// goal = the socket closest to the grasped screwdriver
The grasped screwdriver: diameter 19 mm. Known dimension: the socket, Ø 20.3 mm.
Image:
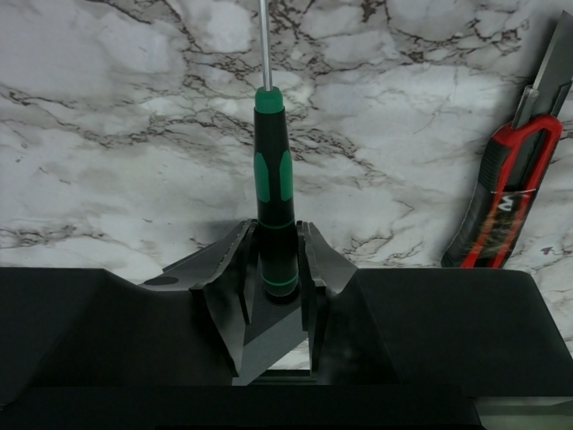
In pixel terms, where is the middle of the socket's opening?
[282, 288]
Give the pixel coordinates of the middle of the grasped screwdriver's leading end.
[280, 284]
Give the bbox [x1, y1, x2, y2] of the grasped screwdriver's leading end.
[264, 271, 296, 297]
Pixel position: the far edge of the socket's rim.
[281, 273]
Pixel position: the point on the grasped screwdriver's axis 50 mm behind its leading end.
[275, 212]
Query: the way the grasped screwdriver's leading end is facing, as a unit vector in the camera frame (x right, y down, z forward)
[0.01, 0.77, 0.64]
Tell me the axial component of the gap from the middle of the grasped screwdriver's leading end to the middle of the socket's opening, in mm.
6.5 mm
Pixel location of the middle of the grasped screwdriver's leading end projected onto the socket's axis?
[281, 281]
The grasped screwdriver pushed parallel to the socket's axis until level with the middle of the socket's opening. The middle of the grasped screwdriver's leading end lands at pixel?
[281, 291]
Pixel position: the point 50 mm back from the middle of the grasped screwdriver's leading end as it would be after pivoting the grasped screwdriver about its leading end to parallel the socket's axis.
[275, 213]
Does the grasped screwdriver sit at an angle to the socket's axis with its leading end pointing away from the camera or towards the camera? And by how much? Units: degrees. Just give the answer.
Towards, 0.7°
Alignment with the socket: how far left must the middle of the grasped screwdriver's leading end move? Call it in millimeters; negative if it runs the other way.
-0.7
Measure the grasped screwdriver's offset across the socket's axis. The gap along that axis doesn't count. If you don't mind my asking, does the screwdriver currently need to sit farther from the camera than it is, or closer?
farther
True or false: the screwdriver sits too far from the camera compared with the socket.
False
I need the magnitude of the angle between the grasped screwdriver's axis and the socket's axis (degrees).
0.8°
